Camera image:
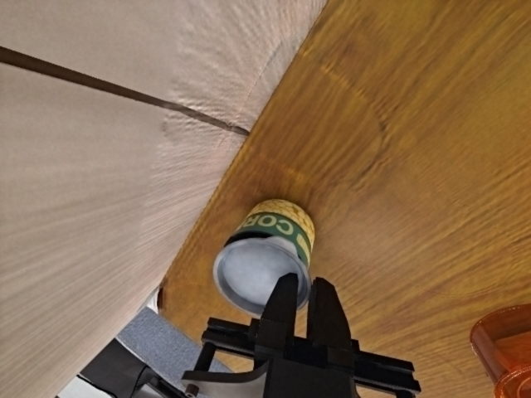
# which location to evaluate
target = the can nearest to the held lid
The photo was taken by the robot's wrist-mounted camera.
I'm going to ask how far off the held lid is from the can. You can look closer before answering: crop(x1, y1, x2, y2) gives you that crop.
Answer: crop(180, 190, 340, 350)
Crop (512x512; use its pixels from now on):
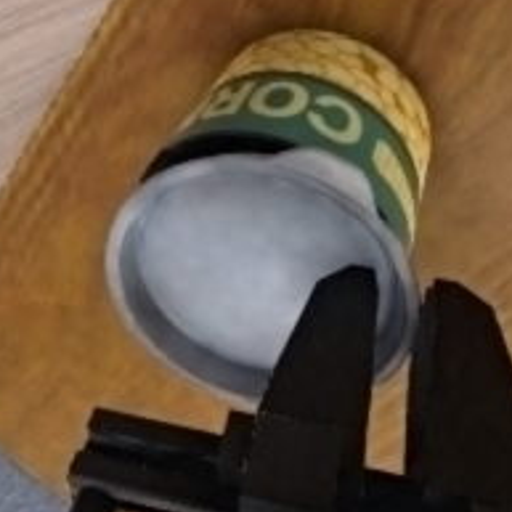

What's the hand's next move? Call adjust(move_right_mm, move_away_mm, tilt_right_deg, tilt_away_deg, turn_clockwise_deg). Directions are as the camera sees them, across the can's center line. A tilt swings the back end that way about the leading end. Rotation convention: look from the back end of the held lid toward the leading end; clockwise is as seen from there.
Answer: adjust(-2.1, 2.9, -5, 3, 0)

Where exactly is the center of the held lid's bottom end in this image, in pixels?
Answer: (264, 267)

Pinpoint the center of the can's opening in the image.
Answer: (261, 252)

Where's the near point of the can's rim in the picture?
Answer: (306, 152)

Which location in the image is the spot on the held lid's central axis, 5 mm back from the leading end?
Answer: (259, 284)

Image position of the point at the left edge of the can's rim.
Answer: (141, 191)

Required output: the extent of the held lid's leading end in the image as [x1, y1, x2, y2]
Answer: [136, 151, 402, 367]

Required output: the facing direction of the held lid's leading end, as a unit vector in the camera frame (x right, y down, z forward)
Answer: [0.20, -0.39, 0.90]

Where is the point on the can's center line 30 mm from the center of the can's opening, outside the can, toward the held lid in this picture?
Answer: (210, 359)

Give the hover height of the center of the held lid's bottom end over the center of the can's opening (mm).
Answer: 6.3

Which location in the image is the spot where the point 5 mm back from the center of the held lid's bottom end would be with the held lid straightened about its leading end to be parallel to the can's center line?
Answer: (257, 284)

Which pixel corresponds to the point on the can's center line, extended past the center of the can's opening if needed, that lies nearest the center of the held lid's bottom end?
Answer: (251, 271)

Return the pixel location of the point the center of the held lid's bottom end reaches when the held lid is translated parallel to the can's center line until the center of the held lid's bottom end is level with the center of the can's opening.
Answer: (273, 248)
